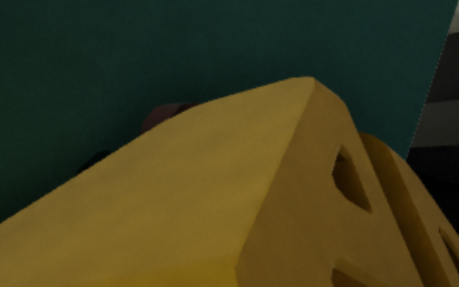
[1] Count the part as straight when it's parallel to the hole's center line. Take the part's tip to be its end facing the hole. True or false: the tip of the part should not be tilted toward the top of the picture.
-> False
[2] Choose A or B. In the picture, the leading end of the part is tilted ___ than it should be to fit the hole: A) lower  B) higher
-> A
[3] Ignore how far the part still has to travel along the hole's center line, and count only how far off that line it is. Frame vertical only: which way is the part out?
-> Toward the top
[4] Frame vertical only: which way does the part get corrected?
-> Toward the bottom
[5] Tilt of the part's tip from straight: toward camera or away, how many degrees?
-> Toward, 7°
